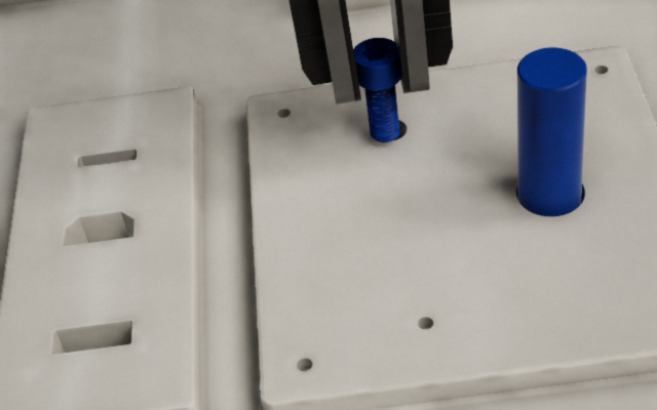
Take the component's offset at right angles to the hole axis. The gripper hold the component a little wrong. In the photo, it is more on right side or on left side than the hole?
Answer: Left side

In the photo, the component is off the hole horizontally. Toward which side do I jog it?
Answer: The right side

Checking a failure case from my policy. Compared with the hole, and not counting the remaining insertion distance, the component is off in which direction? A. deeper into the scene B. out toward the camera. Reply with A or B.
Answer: B
